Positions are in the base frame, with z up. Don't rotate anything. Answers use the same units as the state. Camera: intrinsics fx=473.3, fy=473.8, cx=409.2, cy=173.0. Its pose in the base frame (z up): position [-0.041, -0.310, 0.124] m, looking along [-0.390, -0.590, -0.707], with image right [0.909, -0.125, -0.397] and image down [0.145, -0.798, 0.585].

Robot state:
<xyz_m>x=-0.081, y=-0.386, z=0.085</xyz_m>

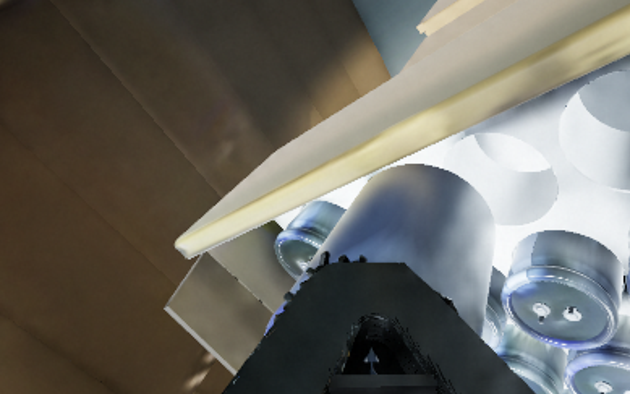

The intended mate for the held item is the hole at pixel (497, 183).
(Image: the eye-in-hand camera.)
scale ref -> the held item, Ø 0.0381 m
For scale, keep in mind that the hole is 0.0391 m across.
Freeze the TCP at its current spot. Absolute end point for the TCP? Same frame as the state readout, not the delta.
x=-0.081, y=-0.386, z=0.085
